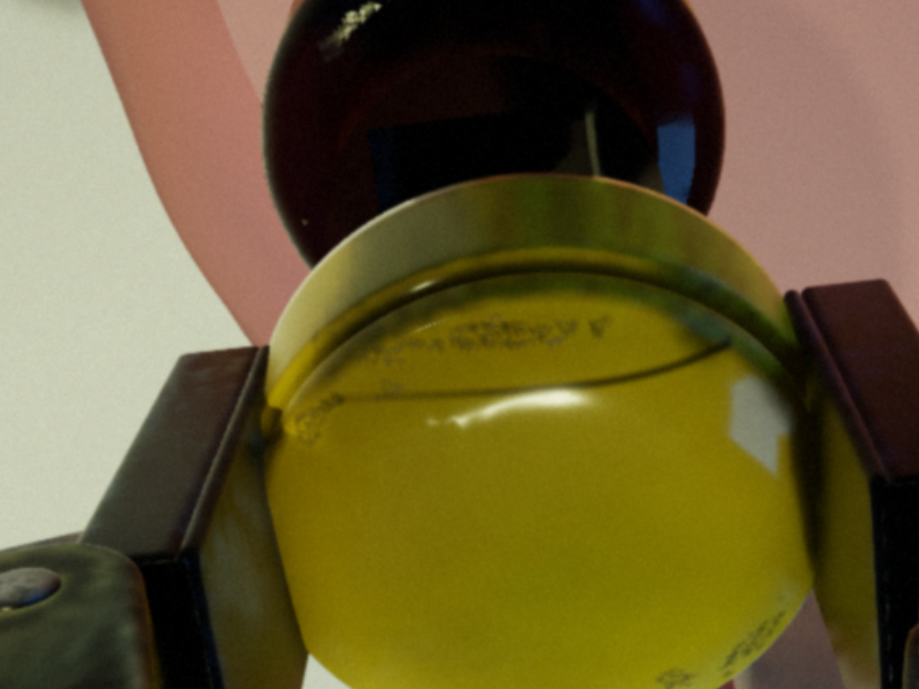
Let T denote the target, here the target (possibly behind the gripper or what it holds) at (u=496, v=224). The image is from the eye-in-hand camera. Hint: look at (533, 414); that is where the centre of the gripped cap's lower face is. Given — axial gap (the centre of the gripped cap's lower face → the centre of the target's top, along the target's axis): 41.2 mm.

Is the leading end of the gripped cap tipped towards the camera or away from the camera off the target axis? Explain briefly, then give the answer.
Leading end at (533, 414)
10 mm back along its center line: (541, 498)
If it were straight, that would be at (537, 476)
The difference has a component of 24.0 px away from the camera
At about 12.92 px/mm, that's 24.0 / 12.92 = 1.9 mm
Its tail end leans asin(1.9 / 10) = 11° that way, so its leading end points towards the camera
Answer: Towards
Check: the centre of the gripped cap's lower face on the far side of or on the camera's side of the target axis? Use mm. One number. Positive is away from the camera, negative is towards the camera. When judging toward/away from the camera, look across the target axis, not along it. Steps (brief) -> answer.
Leading end at (533, 414), target at (496, 224)
Gap along the axis ≈ 41.2 mm
Pushed straight on, it lands at (520, 226)
Its miss has a component of 4.0 px away from the camera
Scale that way ≈ 10.24 px/mm
Offset = 4.0 / 10.24 = 0.4 mm
Answer: 0.4
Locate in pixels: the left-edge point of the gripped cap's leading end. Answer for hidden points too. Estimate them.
(260, 432)
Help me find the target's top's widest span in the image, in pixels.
343 px
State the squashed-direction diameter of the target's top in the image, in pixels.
323 px
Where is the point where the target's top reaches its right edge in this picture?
(668, 214)
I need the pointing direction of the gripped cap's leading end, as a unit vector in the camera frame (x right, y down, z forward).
[-0.04, -0.59, 0.80]
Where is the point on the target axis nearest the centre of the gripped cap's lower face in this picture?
(502, 411)
